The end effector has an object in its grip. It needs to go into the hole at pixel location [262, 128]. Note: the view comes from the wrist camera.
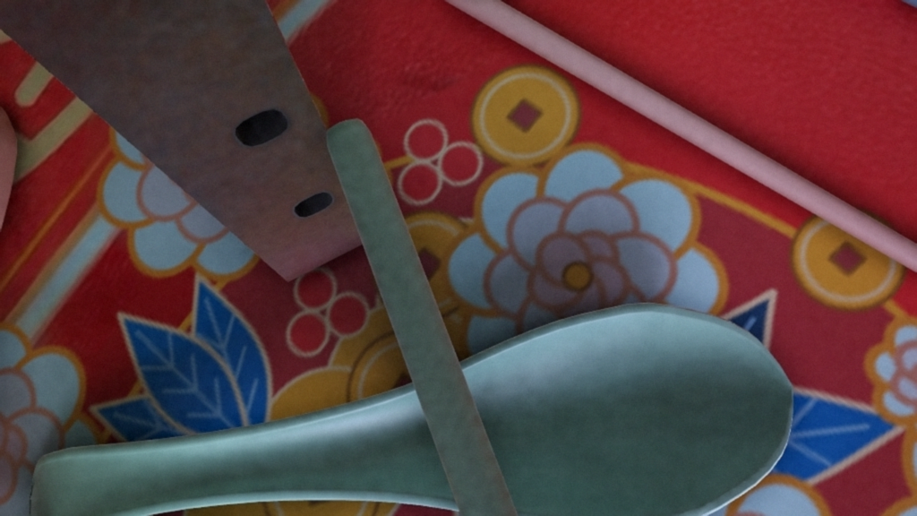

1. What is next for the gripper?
Tilt the object's rear end 7.0° right and 2.4° towards the camera, pivoting on its leading end. Shift the object 9.7 mm left and 1.6 mm towards the camera. Then slide it straight in.

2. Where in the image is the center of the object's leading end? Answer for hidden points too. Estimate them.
(344, 125)

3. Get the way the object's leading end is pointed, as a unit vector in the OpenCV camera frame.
[-0.36, -0.90, 0.24]

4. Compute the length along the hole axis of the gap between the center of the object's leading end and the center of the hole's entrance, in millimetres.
3.9 mm

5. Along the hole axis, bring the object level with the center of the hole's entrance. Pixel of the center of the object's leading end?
(332, 102)

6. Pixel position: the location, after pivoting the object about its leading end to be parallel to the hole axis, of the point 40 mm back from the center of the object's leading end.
(489, 396)
